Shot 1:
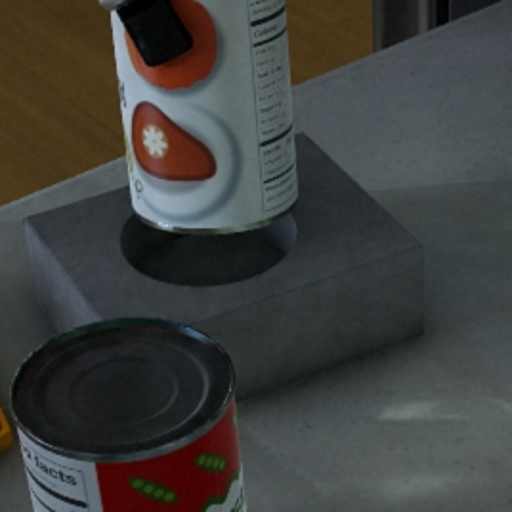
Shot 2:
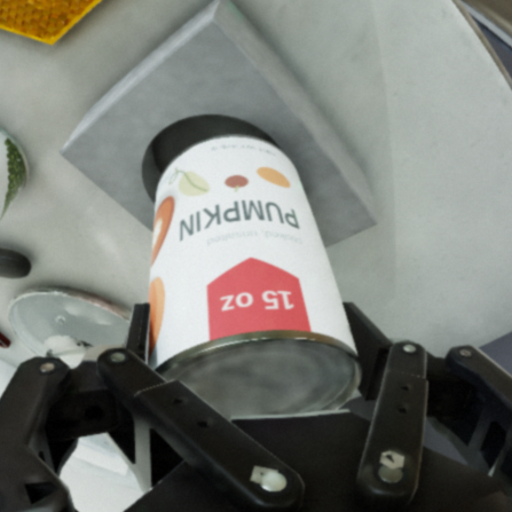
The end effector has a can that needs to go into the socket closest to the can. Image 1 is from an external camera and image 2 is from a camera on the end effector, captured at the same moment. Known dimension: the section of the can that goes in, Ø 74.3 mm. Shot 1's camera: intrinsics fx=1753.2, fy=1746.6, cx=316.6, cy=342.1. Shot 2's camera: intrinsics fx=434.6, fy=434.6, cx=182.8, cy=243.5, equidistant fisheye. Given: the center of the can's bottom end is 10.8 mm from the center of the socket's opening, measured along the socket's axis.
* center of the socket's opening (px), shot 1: (208, 234)
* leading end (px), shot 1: (215, 204)
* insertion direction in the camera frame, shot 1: [0.04, 0.79, 0.61]
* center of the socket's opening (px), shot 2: (214, 180)
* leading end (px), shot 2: (228, 197)
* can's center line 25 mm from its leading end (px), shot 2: (233, 229)
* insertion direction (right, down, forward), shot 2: [0.17, -0.71, 0.69]
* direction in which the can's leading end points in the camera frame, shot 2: [-0.01, -0.68, 0.74]
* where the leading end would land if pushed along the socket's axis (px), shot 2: (230, 184)
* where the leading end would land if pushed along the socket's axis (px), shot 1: (217, 224)
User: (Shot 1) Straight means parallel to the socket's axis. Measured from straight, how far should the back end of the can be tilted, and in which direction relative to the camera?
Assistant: 11°, toward the camera
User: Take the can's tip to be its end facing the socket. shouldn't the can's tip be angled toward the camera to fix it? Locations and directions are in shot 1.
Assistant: no
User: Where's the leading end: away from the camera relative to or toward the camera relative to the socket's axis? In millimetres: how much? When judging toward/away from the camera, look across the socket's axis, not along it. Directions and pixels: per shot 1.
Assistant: 7.3 mm away
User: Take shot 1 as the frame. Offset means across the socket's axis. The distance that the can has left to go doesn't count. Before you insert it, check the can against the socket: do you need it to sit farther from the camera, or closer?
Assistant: Closer
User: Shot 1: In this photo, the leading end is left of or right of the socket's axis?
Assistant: right
